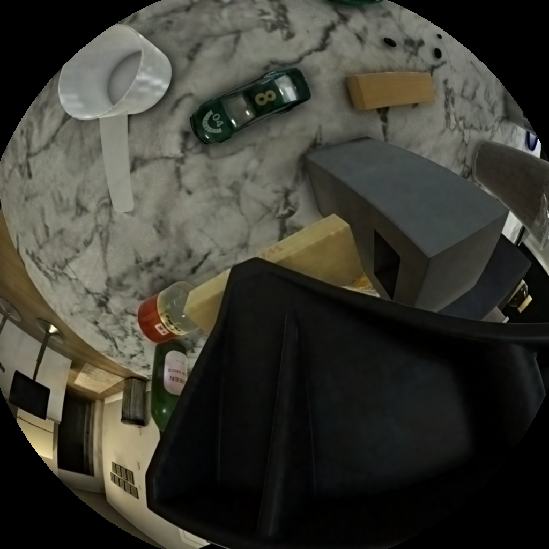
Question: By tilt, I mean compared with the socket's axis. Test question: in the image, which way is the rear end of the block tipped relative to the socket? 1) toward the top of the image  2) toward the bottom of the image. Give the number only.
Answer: 2
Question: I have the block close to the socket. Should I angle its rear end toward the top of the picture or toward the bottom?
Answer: Top
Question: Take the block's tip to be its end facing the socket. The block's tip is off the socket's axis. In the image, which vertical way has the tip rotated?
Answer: Up
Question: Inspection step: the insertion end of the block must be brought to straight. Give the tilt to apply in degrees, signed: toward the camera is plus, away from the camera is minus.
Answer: -3.2°
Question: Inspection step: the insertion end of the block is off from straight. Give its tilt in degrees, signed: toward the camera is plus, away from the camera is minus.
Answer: 3.2°
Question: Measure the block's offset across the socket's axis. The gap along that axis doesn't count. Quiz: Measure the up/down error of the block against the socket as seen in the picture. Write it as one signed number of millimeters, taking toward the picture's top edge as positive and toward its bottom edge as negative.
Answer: +14.5 mm
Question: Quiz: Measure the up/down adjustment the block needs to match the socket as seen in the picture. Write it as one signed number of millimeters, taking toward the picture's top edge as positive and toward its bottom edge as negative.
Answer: -14.5 mm
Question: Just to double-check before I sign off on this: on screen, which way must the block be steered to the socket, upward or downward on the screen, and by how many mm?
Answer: Downward, 14.5 mm
